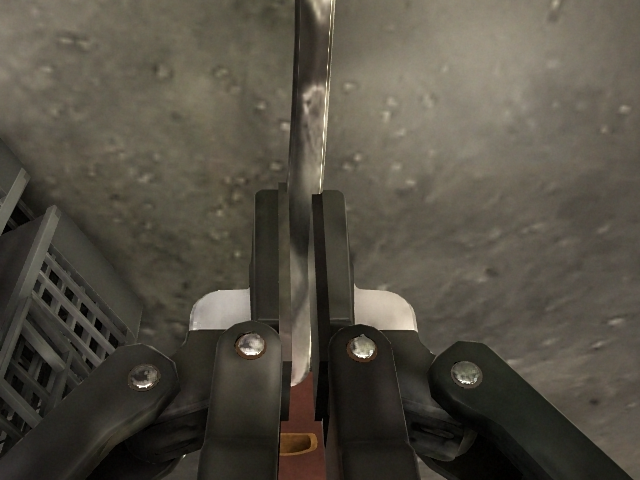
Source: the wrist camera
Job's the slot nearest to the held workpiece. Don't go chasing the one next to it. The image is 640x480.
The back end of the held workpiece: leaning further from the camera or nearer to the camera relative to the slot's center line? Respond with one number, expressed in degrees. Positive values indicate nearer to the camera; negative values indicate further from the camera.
12.3
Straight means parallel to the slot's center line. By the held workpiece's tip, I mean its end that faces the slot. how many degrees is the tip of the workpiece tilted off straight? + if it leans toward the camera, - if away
-12.3°
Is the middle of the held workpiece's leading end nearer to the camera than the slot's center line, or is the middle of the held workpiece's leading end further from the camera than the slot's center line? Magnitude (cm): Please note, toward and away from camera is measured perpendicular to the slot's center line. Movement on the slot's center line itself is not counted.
0.16 cm nearer
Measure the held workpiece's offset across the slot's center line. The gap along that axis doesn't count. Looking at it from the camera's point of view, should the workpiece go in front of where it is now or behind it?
behind
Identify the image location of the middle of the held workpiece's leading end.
(288, 383)
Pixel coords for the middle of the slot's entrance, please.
(284, 444)
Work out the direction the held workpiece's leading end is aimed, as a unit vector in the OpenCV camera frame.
[-0.06, 0.67, 0.74]
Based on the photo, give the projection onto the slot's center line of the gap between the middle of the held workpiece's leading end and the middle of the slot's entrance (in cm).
2.97
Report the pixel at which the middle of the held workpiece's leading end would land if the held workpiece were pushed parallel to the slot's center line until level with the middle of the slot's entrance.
(285, 448)
